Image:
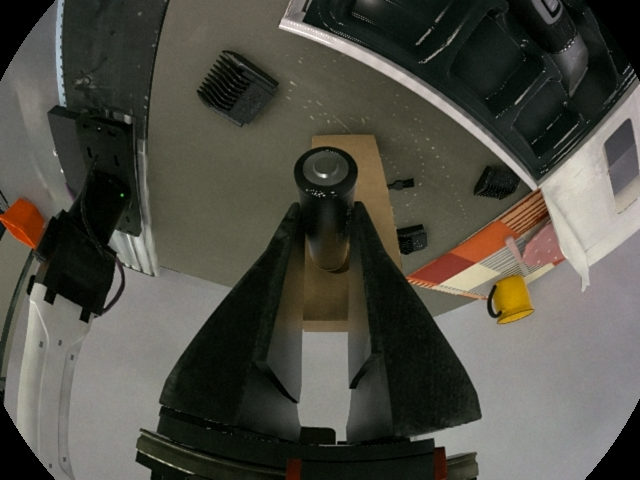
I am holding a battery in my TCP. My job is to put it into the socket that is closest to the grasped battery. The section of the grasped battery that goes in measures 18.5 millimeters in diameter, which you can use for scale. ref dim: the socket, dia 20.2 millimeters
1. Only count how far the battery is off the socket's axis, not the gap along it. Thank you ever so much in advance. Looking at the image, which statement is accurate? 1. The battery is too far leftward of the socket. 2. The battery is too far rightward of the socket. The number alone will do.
1

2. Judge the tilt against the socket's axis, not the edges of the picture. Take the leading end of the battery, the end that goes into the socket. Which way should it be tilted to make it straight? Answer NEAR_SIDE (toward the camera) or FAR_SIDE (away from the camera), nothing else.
NEAR_SIDE
